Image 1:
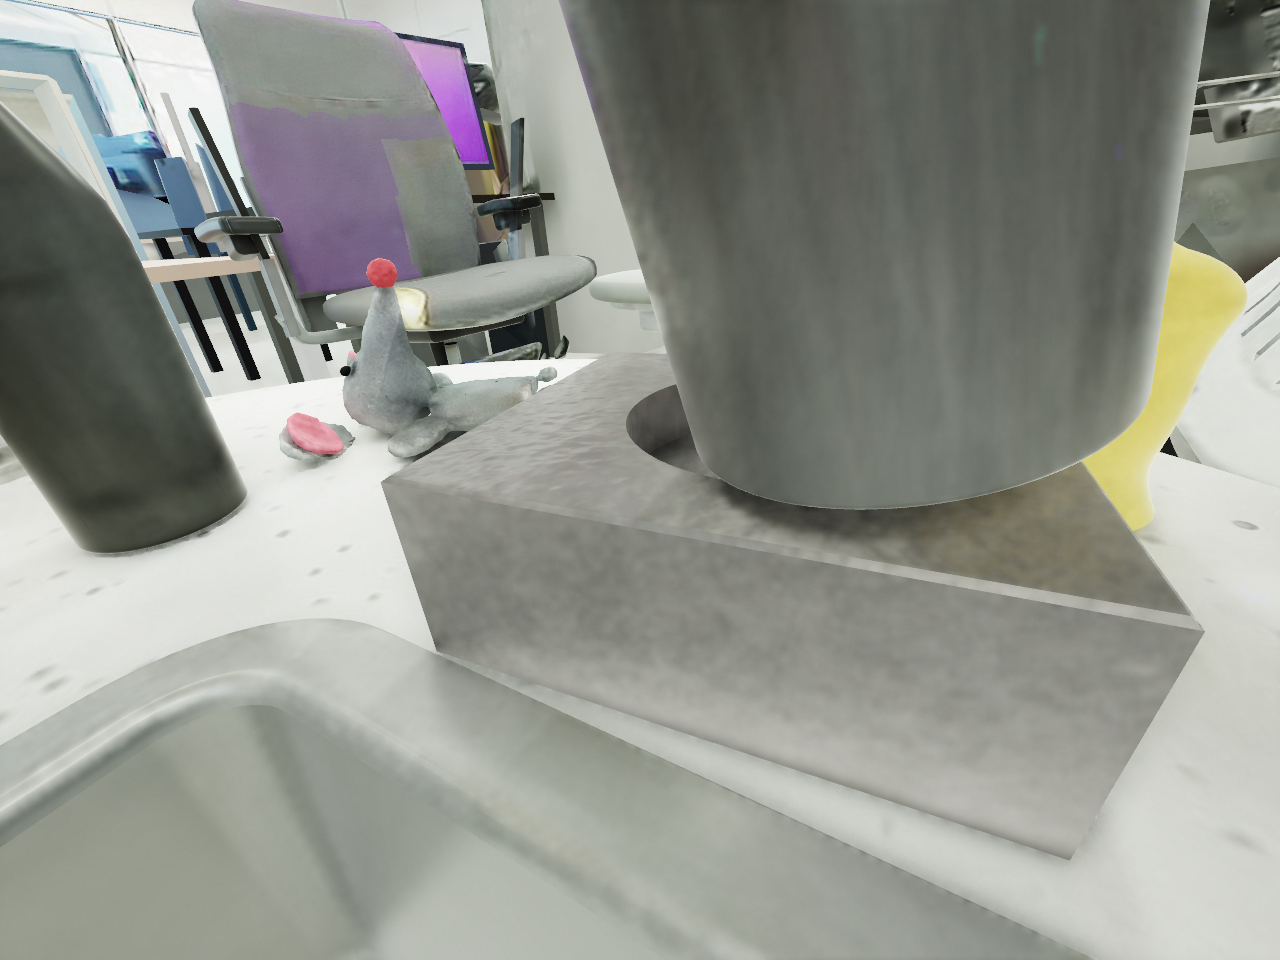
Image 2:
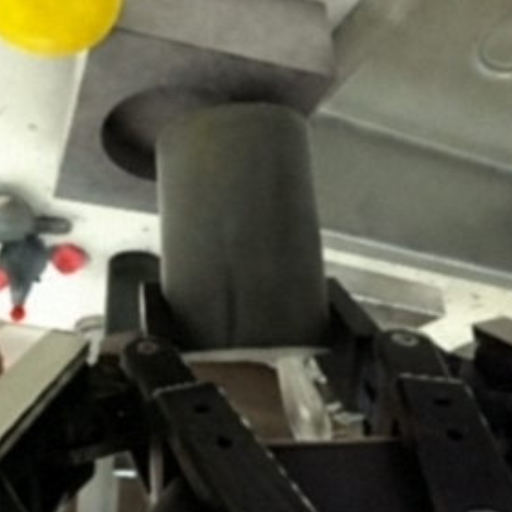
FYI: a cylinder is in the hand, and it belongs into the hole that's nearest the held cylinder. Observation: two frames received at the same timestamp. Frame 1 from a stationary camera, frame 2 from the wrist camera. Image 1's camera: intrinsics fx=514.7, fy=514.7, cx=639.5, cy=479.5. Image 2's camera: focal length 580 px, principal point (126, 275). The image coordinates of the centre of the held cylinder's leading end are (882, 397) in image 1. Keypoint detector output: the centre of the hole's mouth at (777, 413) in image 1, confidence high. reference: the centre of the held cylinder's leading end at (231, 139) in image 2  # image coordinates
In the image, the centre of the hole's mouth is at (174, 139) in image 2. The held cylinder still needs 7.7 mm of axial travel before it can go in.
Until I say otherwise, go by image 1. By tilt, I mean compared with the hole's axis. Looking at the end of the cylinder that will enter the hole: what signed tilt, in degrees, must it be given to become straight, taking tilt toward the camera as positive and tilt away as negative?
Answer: 6°
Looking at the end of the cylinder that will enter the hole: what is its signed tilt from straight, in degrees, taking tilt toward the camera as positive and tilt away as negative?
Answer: -6°
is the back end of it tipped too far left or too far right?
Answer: left
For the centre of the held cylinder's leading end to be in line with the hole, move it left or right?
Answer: Left
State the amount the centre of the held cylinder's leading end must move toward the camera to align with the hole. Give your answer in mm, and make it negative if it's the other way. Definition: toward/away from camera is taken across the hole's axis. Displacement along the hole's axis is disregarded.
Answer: -14
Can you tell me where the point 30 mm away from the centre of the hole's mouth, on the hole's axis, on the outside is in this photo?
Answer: (792, 183)
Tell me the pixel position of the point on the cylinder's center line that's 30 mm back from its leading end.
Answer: (848, 82)
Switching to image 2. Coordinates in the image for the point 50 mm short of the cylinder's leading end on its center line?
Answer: (244, 311)
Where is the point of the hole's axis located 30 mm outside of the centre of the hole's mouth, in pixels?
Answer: (174, 222)
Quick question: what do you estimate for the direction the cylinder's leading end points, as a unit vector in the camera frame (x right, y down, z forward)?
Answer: [-0.03, -0.98, 0.21]
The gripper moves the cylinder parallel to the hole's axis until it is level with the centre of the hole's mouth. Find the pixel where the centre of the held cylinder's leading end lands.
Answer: (230, 118)
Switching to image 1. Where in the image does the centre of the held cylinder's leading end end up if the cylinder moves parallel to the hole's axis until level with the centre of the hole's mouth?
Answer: (872, 459)
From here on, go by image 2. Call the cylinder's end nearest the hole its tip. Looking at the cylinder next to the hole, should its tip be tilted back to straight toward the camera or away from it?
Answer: Its tip should be tilted back away from the camera.
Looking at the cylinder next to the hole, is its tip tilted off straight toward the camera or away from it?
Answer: Its tip is tilted off toward the camera.
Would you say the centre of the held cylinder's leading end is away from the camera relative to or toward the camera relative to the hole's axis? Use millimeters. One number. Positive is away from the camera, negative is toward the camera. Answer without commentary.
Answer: -8
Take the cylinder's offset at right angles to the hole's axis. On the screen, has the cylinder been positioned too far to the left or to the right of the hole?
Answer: It has been positioned too far to the right.
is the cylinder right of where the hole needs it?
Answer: yes
